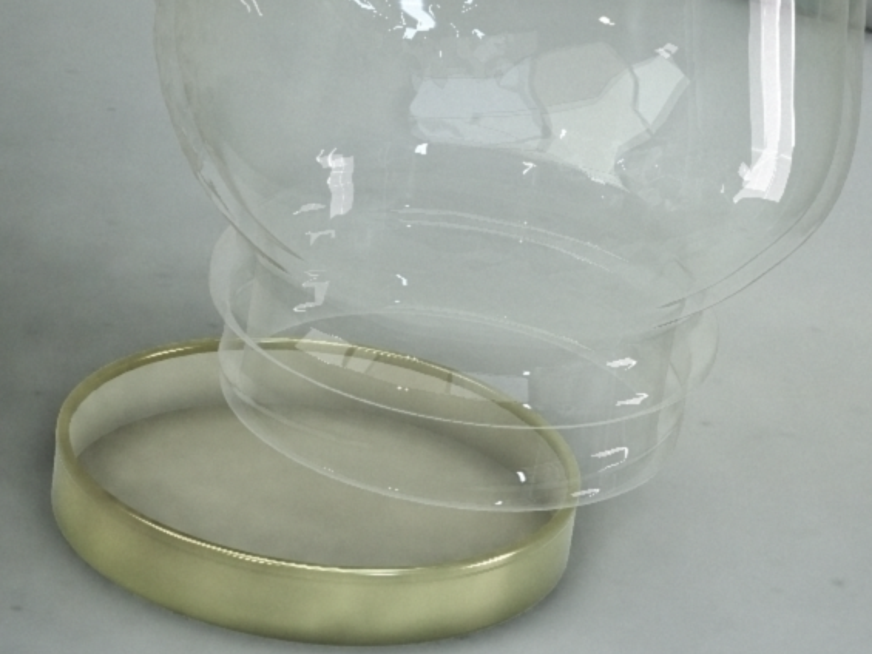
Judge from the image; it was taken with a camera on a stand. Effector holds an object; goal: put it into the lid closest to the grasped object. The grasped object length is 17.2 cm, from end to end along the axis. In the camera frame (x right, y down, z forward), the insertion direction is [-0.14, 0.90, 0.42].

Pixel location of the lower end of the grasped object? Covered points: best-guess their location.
(448, 406)

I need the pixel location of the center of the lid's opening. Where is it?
(320, 447)

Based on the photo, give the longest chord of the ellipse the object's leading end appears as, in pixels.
462

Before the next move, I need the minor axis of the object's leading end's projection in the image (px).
197

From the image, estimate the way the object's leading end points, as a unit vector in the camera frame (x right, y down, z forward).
[-0.15, 0.89, 0.43]

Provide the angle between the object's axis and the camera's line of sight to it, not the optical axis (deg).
65

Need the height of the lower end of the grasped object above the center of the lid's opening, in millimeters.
4.6

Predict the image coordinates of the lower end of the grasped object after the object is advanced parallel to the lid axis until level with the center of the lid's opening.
(443, 439)

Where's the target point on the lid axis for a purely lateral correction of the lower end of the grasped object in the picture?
(324, 414)

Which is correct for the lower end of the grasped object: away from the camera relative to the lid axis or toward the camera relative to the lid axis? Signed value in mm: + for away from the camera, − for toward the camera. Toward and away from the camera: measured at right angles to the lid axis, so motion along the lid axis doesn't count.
7.1

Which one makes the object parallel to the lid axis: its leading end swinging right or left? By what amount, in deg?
1° right
